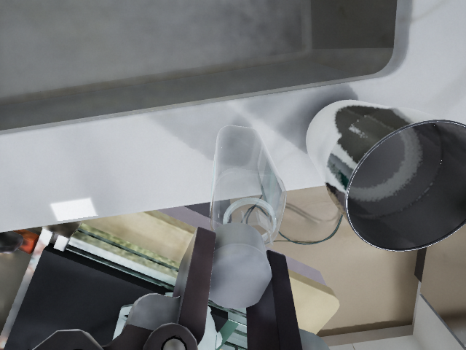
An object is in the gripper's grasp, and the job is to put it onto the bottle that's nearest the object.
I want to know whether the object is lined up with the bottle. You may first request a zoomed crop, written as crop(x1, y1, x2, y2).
crop(140, 180, 290, 330)
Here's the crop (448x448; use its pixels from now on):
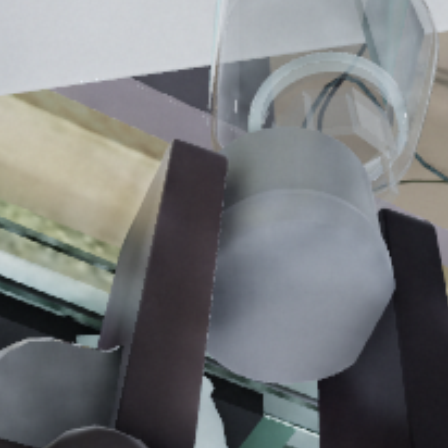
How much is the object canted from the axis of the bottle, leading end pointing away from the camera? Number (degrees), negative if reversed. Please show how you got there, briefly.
Leading end at x=283, y=201
10 mm back along its center line: x=288, y=252
If it were straight, that would be at x=287, y=254
The difference has a component of 1.3 px nearer to the camera
At about 6.64 px/mm, that's 1.3 / 6.64 = 0.2 mm
Its back end leans asin(0.2 / 10) = 1° that way, so its leading end points further from the camera
=> 1
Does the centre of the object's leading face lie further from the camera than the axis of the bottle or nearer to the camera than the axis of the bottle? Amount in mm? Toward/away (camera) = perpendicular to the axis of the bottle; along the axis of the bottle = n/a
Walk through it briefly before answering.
Leading end at x=283, y=201, bottle at x=337, y=180
Gap along the axis ≈ 6.2 mm
Pushed straight on, it lands at x=281, y=173
Its miss has a component of 13.4 px nearer to the camera
Scale that way ≈ 6.03 px/mm
Offset = 13.4 / 6.03 = 2.2 mm
=> Nearer, 2.2 mm
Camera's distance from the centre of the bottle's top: 12.2 cm
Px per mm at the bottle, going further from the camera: 6.0
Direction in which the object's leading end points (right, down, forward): [-0.05, -0.38, 0.92]
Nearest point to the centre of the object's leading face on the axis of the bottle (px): x=342, y=208
